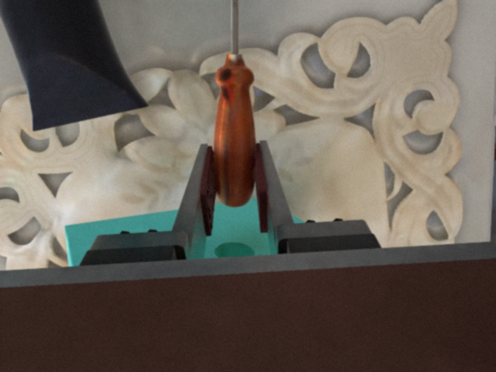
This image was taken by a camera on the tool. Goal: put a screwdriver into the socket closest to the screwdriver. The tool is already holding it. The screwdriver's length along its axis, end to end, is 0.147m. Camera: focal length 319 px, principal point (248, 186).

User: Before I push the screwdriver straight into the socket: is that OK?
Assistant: Not yet. Tilt the screwdriver's back end 4° right and 5° to the far side, pivoting on its leading end. Shift the screwdriver 2.1 mm right and 2.5 mm to the far side. Then push it straight in.
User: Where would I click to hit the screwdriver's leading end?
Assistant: (234, 204)
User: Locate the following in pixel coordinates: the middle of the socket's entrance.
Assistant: (234, 252)
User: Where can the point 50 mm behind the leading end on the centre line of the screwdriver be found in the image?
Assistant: (234, 102)
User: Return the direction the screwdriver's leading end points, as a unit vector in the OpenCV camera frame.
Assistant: [-0.02, 0.92, 0.40]
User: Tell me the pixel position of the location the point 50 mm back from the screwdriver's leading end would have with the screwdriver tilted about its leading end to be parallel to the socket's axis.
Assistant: (243, 102)
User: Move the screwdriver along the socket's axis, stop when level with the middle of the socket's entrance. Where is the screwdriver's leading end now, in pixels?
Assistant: (230, 254)
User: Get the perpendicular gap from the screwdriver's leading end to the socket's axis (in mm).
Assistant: 3.3 mm
